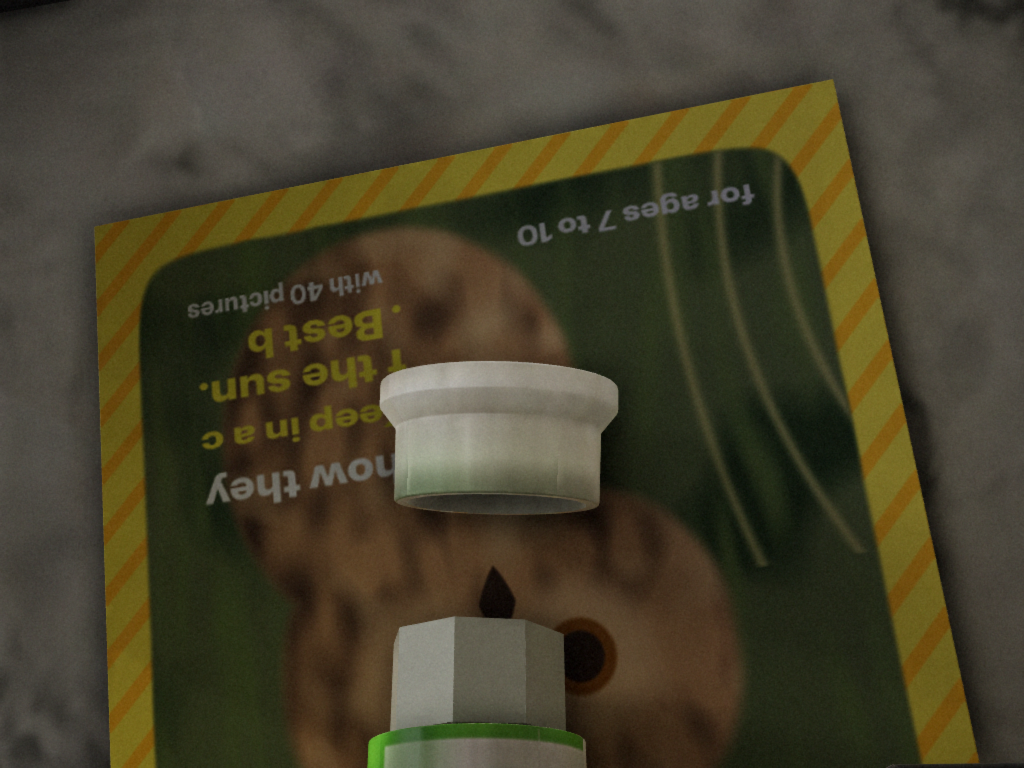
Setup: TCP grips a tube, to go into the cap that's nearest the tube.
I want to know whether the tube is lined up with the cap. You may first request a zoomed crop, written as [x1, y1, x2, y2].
[280, 390, 640, 750]
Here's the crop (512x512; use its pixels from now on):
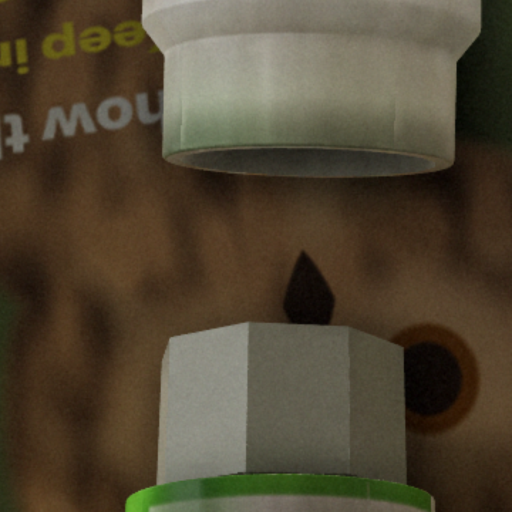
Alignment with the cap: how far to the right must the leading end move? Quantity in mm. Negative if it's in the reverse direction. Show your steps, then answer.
Leading end at (280, 353), cap at (308, 162)
Gap along the axis ≈ 18.5 mm
Pushed straight in, it lands at (285, 162)
Its miss has a component of 22.6 px to the left
Scale that way ≈ 10.11 px/mm
Offset = 22.6 / 10.11 = 2.2 mm
So: +2.2
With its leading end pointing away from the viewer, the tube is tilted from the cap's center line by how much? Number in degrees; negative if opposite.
+15
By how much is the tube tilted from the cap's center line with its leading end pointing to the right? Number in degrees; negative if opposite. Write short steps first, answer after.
Leading end at (280, 353)
10 mm back along its center line: (280, 459)
If it were straight, that would be at (278, 460)
The difference has a component of 2.3 px to the right
At about 10.56 px/mm, that's 2.3 / 10.56 = 0.2 mm
Its tail end leans asin(0.2 / 10) = 1° that way, so its leading end points to the left
So: -1
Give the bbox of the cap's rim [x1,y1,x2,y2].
[180, 148, 433, 175]
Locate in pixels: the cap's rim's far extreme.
(307, 175)
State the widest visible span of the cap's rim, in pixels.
253 px
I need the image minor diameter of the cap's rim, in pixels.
27 px
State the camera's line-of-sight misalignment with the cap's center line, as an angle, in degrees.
84°
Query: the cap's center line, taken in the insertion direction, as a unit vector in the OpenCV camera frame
[0.02, -0.98, 0.21]
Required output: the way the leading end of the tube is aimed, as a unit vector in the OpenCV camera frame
[-0.01, -0.90, 0.45]
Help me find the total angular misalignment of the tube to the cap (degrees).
15°
